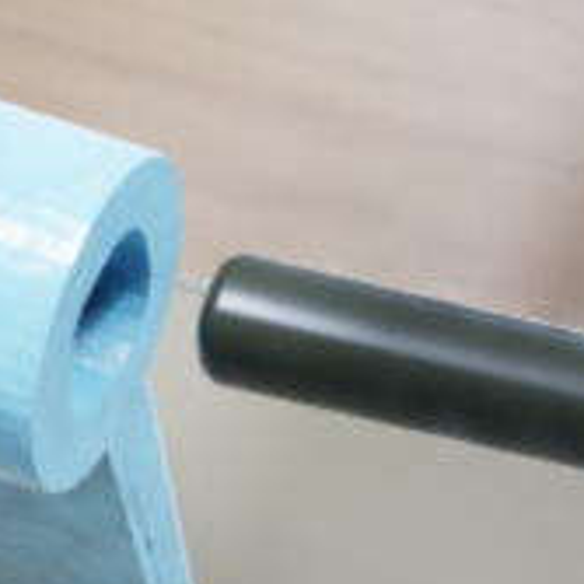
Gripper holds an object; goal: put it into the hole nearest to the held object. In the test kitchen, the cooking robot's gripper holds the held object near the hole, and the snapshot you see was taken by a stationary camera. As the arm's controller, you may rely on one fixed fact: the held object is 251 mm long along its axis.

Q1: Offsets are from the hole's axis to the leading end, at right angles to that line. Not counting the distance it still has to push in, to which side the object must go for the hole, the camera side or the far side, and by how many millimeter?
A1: To the far side, 3.7 mm.
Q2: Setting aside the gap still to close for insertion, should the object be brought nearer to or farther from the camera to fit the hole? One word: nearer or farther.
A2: farther
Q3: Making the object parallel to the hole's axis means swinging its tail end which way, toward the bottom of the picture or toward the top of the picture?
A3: down
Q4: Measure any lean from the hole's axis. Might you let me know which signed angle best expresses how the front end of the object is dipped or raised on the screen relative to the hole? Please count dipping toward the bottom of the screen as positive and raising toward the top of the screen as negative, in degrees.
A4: +5°
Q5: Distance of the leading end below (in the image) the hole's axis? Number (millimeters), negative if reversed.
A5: -2.6
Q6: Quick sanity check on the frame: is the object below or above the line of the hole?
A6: Above
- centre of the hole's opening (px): (109,324)
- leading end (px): (208,314)
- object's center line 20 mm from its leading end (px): (514,385)
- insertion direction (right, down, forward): [-0.93, -0.29, 0.20]
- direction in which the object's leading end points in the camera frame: [-0.97, -0.22, 0.14]
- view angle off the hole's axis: 72 degrees
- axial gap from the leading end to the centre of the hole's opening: 7.1 mm
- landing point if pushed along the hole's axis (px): (105,280)
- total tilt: 6 degrees
